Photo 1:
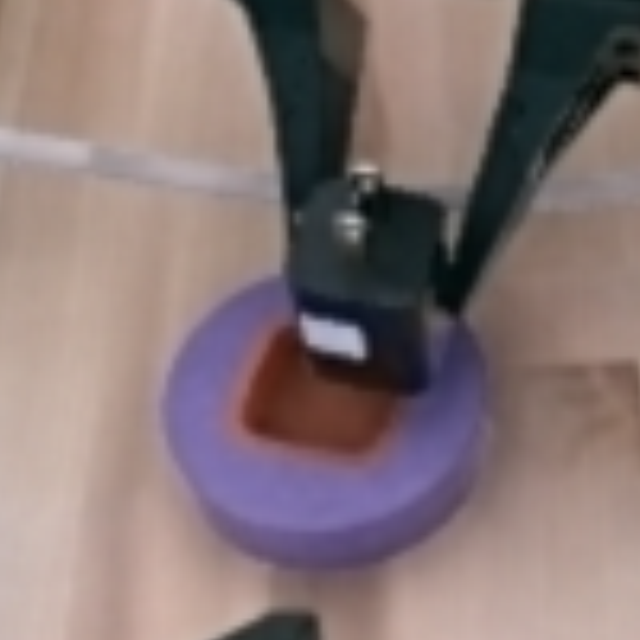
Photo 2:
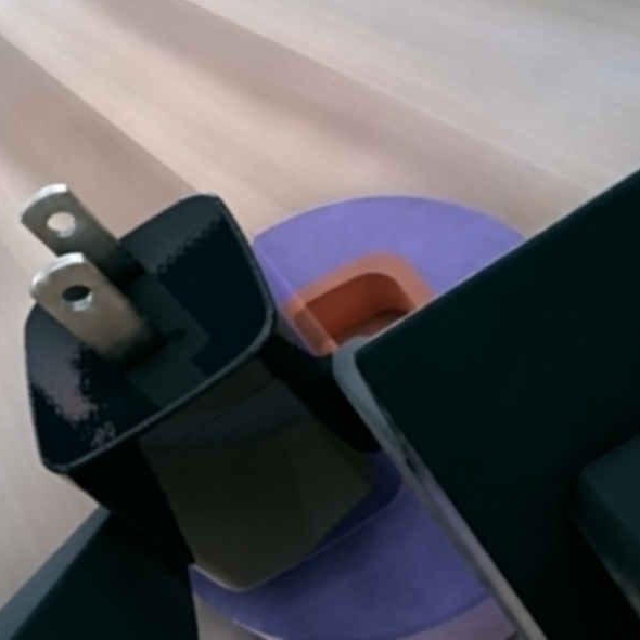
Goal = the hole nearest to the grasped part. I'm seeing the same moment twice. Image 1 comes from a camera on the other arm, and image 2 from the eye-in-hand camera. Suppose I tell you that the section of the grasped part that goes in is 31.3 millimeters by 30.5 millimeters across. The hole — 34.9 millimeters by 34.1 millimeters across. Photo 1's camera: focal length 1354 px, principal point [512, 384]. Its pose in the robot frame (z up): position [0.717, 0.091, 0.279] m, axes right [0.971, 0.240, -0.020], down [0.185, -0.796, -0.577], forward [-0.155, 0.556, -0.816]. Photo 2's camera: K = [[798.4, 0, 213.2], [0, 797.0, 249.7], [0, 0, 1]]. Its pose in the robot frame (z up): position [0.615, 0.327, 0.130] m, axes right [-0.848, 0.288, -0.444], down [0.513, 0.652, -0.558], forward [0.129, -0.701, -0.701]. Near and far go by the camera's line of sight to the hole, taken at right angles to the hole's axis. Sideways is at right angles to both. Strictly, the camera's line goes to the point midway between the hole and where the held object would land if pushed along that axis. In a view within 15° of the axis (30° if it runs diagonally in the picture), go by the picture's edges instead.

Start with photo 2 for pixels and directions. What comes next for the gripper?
Swing the grasped part's tail end 6° toward the camera, pivoting on its lower end. Move the grasped part 1.37 cm right and 0.88 cm away from the camera. Then slide it straight in.
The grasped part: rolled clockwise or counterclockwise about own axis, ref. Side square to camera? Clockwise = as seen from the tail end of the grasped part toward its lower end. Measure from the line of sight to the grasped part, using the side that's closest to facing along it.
Clockwise
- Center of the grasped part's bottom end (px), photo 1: [381, 335]
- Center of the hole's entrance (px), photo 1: [324, 387]
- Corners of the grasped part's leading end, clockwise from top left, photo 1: [335, 271], [461, 295], [429, 404], [298, 378]
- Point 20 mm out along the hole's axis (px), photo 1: [312, 335]
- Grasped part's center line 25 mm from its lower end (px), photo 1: [371, 275]
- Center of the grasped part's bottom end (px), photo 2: [283, 460]
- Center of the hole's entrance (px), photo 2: [335, 383]
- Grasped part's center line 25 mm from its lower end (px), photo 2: [192, 374]
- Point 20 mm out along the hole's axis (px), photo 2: [288, 321]
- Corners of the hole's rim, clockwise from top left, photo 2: [212, 357], [384, 257], [489, 415], [278, 529]
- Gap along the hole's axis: 0.79 cm
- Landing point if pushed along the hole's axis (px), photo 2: [303, 480]
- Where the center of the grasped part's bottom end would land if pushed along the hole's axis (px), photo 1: [384, 355]
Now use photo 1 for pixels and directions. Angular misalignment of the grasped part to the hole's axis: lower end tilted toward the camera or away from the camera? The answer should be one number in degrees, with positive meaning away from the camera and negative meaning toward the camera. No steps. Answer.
6
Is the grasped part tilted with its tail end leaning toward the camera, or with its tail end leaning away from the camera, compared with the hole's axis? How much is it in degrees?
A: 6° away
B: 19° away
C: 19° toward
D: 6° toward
D
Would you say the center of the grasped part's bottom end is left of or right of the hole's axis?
Right
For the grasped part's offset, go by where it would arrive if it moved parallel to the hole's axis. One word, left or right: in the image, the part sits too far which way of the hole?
right
